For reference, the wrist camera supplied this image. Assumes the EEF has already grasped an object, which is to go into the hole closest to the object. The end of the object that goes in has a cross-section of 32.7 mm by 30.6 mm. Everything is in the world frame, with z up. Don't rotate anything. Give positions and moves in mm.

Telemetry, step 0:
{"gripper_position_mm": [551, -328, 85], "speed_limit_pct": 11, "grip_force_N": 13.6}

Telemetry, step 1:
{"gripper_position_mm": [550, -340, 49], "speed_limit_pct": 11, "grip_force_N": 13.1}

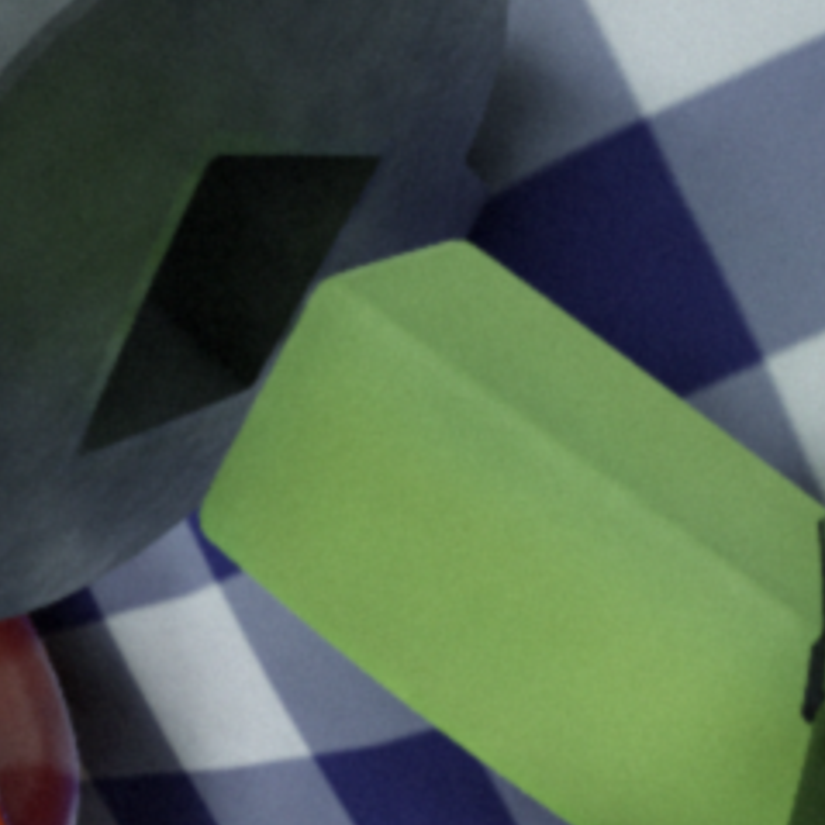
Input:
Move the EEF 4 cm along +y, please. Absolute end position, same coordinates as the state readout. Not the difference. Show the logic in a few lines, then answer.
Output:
Now at [550, -340, 49]
Move by [0, 40, 0]
x: 550 + 0 = 550
y: -340 + 40 = -300
z: 49 + 0 = 49
Answer: [550, -300, 49]
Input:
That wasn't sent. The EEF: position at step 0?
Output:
[551, -328, 85]
